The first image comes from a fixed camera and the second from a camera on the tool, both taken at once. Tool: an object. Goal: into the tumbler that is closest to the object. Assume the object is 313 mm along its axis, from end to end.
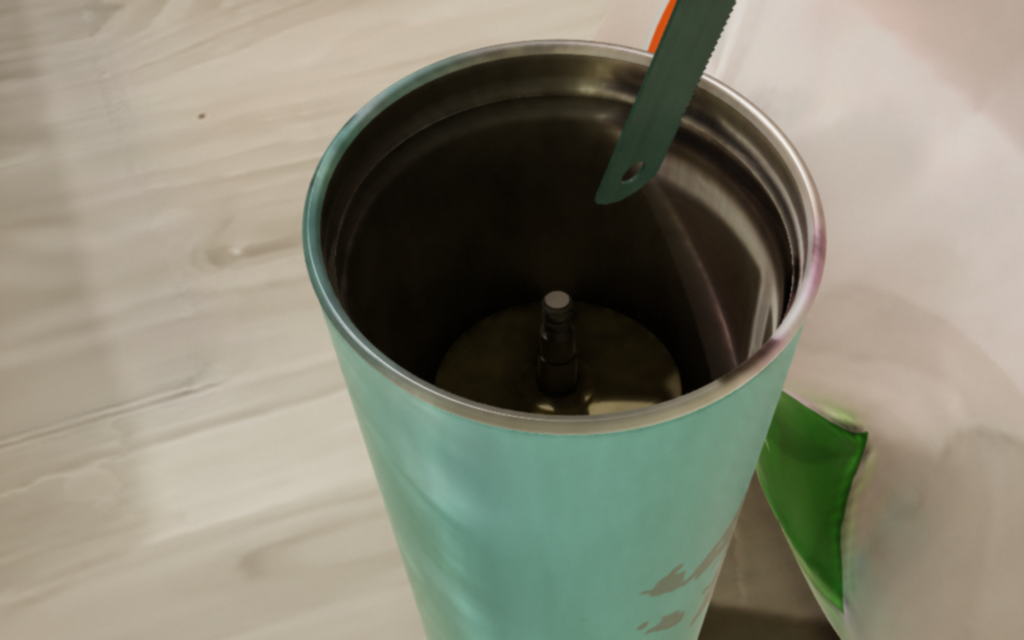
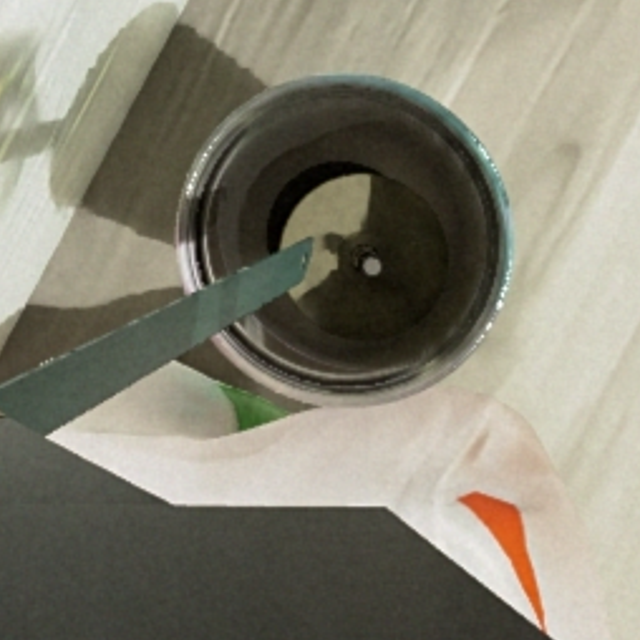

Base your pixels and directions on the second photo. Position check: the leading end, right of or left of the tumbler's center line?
left
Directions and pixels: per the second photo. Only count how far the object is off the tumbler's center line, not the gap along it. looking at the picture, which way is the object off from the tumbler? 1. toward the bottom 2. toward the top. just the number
1
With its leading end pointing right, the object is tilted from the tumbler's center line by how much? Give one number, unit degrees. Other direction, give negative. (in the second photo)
11.4
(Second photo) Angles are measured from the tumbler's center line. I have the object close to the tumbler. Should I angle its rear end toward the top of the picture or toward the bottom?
Top
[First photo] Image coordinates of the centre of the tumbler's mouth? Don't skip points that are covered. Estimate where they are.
(563, 209)
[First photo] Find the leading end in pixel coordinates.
(616, 200)
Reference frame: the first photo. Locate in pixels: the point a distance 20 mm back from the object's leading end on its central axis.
(650, 124)
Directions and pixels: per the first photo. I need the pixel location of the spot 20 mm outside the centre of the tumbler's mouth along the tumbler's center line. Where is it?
(567, 127)
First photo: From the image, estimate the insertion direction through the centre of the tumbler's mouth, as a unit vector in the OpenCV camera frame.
[0.00, 0.62, 0.79]
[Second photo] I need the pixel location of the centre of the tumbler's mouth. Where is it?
(340, 238)
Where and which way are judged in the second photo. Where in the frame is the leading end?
(310, 254)
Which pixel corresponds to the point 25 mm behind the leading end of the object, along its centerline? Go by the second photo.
(287, 266)
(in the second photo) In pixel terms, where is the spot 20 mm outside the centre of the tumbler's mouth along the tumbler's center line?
(339, 240)
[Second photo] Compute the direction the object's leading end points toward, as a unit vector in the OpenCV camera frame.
[0.39, 0.00, 0.92]
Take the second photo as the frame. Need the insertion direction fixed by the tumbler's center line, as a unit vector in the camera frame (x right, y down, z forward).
[0.20, 0.09, 0.98]
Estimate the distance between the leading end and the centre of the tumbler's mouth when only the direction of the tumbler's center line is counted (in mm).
5
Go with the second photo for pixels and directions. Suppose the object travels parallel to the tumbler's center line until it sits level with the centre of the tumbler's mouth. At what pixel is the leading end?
(311, 253)
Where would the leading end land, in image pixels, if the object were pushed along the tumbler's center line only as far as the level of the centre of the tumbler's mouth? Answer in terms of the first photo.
(614, 219)
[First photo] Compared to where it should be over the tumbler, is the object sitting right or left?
right
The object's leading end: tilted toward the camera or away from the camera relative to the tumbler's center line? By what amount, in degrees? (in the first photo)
2.9 degrees away
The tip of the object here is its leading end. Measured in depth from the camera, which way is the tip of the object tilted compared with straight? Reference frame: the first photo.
Away from the camera
